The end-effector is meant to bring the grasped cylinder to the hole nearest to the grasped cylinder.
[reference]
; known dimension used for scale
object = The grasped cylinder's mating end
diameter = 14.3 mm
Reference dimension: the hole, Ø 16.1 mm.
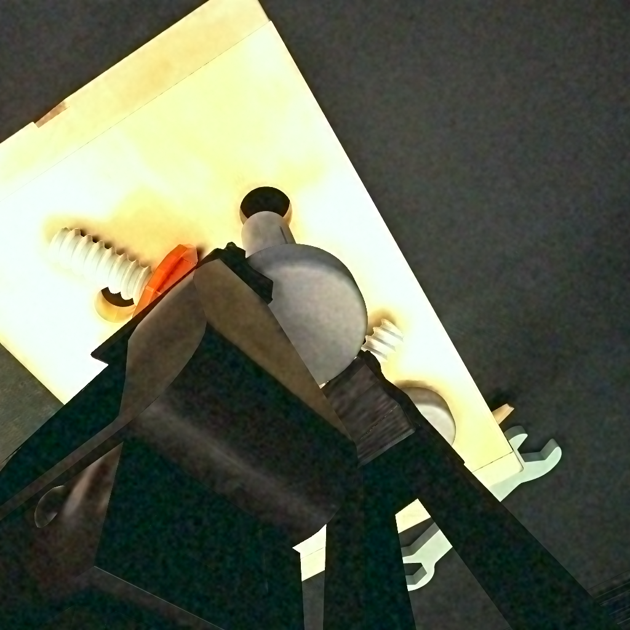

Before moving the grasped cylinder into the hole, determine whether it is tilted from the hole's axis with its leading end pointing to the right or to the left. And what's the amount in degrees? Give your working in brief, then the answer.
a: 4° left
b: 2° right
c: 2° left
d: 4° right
Leading end at (265, 233)
50 mm back along its center line: (291, 321)
If it were straight, that would be at (275, 315)
The difference has a component of 15.4 px to the right
At about 4.61 px/mm, that's 15.4 / 4.61 = 3.3 mm
Its rear end leans asin(3.3 / 50) = 4° that way, so its leading end points to the left
=> a

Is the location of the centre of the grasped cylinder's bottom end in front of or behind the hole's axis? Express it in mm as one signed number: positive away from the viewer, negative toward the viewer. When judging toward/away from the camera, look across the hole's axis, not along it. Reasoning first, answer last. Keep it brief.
Leading end at (265, 233), hole at (266, 212)
Gap along the axis ≈ 13.2 mm
Pushed straight in, it lands at (263, 218)
Its miss has a component of 5.7 px away from the viewer
Scale that way ≈ 3.14 px/mm
Offset = 5.7 / 3.14 = 1.8 mm
=> 1.8

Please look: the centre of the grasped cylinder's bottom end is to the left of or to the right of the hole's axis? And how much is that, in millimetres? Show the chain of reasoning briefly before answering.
Leading end at (265, 233), hole at (266, 212)
Gap along the axis ≈ 13.2 mm
Pushed straight in, it lands at (263, 218)
Its miss has a component of 3.5 px to the left
Scale that way ≈ 3.28 px/mm
Offset = 3.5 / 3.28 = 1.1 mm
=> Left, 1.1 mm

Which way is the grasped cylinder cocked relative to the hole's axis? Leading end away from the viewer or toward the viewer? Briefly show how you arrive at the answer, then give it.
If it were straight, the grasped cylinder would be seen about 21° from end-on
It's seen about 23° from end-on
Its rear end leans 23 - 21 = 2° away from the viewer, so its leading end points toward the viewer
=> Toward
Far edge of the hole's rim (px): (269, 237)
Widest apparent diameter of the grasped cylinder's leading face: 49 px
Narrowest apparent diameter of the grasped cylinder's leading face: 45 px
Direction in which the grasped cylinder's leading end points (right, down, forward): [-0.18, -0.49, 0.85]
